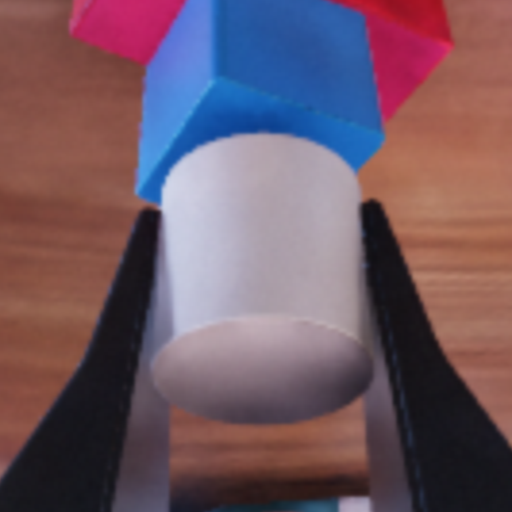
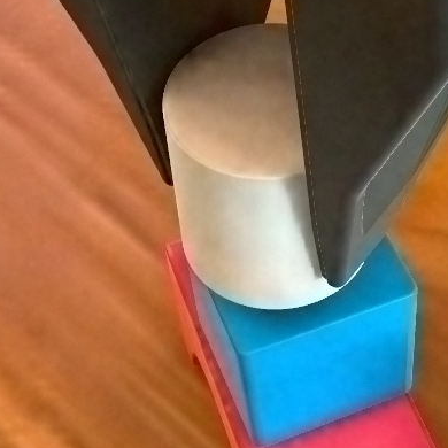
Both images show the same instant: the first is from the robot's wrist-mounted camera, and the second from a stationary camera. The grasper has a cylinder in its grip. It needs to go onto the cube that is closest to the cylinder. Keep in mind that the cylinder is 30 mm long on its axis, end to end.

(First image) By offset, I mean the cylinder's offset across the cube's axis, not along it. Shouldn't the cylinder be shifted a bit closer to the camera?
No
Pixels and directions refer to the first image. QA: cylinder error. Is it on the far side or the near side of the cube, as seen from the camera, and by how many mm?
Near side, 3 mm
